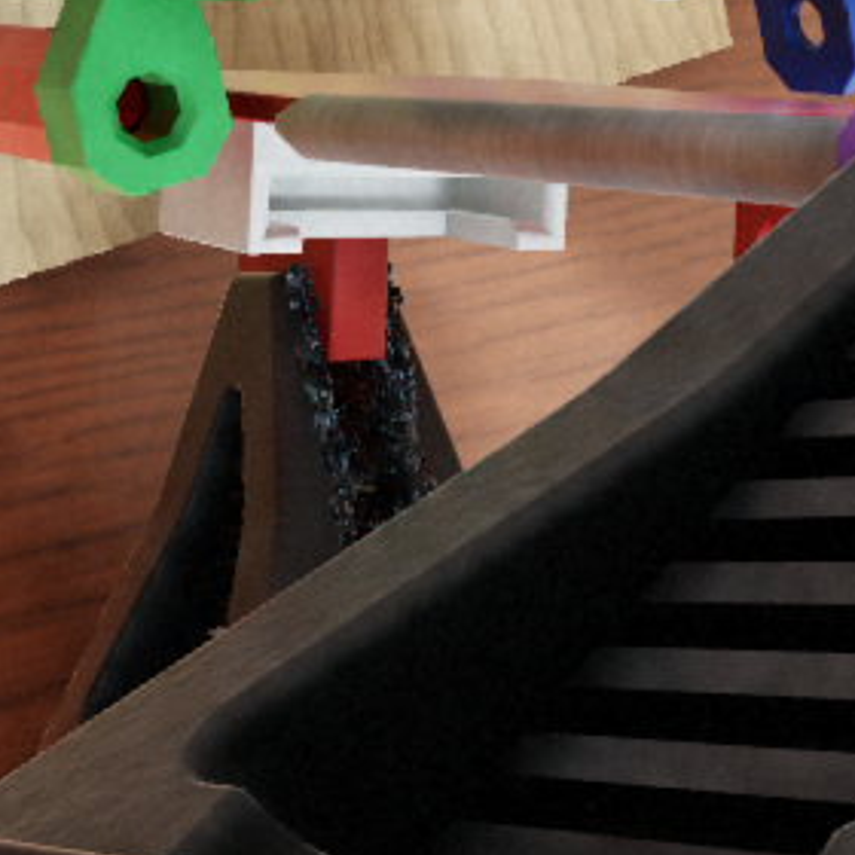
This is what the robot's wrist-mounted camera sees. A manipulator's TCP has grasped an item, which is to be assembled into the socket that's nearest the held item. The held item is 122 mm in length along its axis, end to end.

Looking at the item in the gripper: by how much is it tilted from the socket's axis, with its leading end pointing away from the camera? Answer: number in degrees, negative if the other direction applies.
-0.7
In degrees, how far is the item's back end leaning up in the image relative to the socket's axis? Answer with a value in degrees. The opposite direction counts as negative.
+1.4
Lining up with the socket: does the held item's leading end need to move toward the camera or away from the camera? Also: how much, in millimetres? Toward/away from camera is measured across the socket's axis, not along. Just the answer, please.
Toward, 2 mm
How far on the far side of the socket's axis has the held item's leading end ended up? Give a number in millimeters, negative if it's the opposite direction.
+2
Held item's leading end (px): (283, 124)
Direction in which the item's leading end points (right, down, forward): [-0.53, 0.00, 0.85]
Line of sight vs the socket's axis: 24.6°
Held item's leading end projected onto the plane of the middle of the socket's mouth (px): (168, 109)
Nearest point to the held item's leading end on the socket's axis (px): (268, 122)
